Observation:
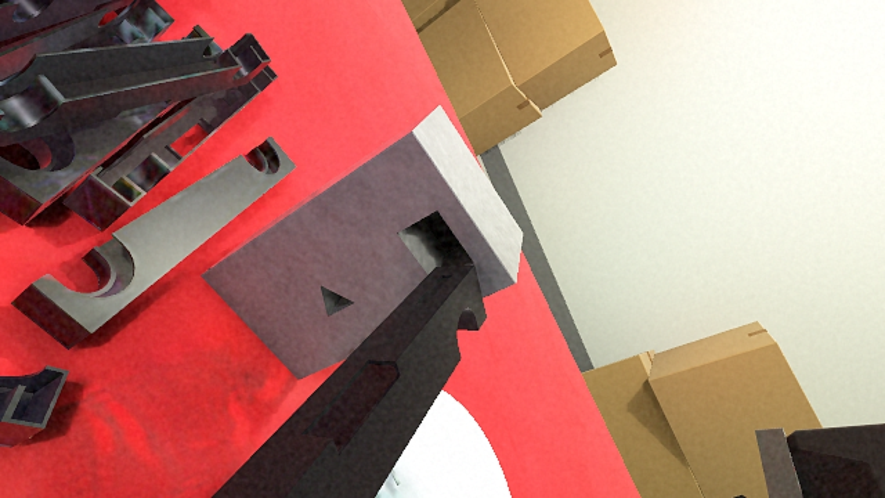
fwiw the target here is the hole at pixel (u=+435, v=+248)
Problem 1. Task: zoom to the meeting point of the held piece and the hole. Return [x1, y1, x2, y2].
[230, 118, 610, 498]
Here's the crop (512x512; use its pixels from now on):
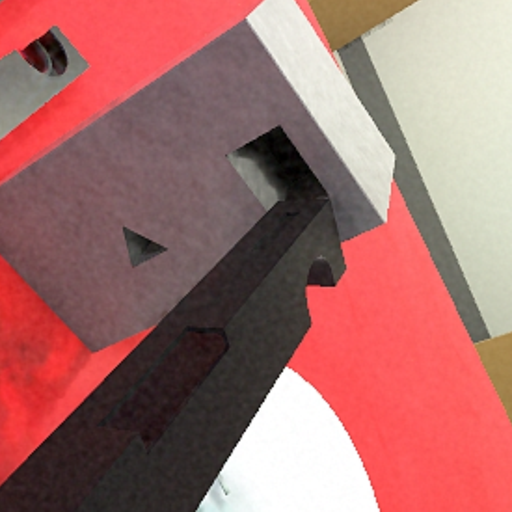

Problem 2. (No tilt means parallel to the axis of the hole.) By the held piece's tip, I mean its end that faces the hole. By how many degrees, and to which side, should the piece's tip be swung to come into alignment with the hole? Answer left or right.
12 degrees, left

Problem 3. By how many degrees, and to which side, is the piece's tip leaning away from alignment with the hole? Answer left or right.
12 degrees, right

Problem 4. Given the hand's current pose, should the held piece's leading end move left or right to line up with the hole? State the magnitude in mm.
Left, 19.8 mm

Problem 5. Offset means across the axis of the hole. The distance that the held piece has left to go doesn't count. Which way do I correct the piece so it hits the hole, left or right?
left

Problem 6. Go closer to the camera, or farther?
Closer.

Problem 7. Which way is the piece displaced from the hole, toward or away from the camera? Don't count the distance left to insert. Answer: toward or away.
away

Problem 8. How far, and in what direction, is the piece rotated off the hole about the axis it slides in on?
19 degrees clockwise

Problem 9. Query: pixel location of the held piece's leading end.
[312, 234]

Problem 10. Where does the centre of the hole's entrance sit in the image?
[277, 175]

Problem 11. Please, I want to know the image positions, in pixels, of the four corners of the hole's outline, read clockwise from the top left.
[225, 155], [279, 124], [329, 196], [275, 222]

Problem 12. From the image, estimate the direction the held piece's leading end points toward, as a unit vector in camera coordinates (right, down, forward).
[0.40, -0.39, 0.83]

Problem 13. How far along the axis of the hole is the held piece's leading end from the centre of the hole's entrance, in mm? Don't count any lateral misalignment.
4.8 mm

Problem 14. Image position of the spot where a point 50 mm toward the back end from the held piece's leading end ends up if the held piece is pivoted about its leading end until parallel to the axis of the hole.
[283, 326]

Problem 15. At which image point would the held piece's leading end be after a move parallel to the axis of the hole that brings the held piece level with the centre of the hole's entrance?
[314, 227]
